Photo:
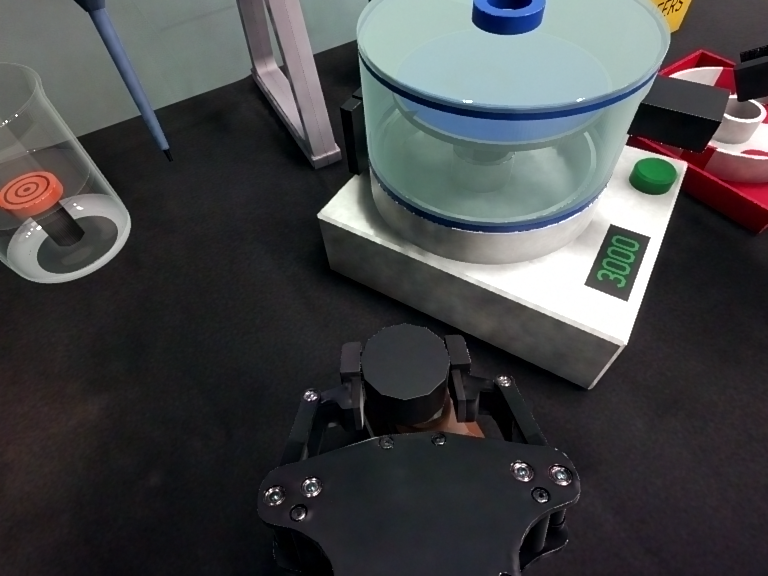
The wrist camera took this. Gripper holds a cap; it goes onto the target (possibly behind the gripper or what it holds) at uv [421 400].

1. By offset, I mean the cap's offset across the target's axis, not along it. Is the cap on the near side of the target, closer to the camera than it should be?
No
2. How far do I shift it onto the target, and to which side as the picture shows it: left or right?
6.9 mm to the right
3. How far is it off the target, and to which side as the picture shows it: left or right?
6.9 mm to the left
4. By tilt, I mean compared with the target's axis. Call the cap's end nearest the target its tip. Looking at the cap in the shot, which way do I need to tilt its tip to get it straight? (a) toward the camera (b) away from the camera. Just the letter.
b
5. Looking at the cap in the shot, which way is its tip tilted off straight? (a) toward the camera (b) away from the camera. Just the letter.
a
